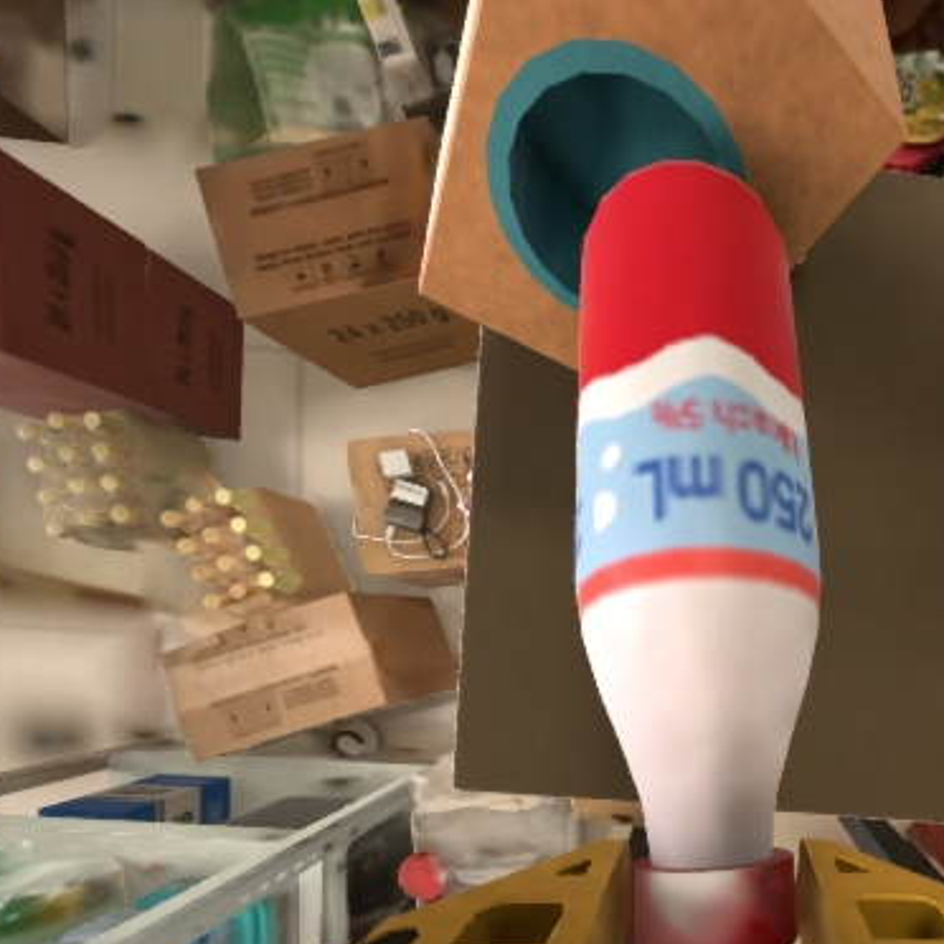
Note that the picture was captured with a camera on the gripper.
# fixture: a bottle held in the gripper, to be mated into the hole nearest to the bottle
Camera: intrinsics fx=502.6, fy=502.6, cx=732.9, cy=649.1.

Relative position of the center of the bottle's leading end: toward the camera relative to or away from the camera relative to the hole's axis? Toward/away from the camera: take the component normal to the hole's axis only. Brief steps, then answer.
Leading end at [685, 269], hole at [625, 218]
Gap along the axis ≈ 7.8 mm
Pushed straight in, it lands at [685, 243]
Its miss has a component of 17.8 px away from the camera
Scale that way ≈ 4.67 px/mm
Offset = 17.8 / 4.67 = 3.8 mm
Answer: away

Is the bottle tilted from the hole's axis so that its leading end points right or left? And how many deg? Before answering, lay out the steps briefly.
Leading end at [685, 269]
50 mm back along its center line: [694, 459]
If it were straight, that would be at [691, 456]
The difference has a component of 3.7 px right
At about 4.93 px/mm, that's 3.7 / 4.93 = 0.8 mm
Its rear end leans asin(0.8 / 50) = 1° that way, so its leading end points left
Answer: left, 1°

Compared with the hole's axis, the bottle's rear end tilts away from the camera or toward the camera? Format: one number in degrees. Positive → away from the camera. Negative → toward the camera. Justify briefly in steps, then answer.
If it were straight, the bottle would be seen about 37° from end-on
It's seen about 38° from end-on
Its rear end leans 38 - 37 = 1° away from the camera, so its leading end points toward the camera
Answer: +1

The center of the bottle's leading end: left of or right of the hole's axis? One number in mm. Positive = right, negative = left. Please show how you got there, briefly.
Leading end at [685, 269], hole at [625, 218]
Gap along the axis ≈ 7.8 mm
Pushed straight in, it lands at [685, 243]
Its miss has a component of 60.3 px right
Scale that way ≈ 4.47 px/mm
Offset = 60.3 / 4.47 = 13.5 mm
Answer: +13.5

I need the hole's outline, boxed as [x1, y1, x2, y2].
[508, 72, 731, 315]

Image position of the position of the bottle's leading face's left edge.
[586, 259]

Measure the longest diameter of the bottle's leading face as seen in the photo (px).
198 px

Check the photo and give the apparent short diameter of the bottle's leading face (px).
188 px

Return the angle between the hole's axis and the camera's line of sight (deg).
34°

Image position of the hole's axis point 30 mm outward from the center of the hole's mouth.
[623, 325]

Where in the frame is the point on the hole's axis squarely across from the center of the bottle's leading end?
[624, 245]

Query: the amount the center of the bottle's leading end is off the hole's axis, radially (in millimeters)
14.0 mm
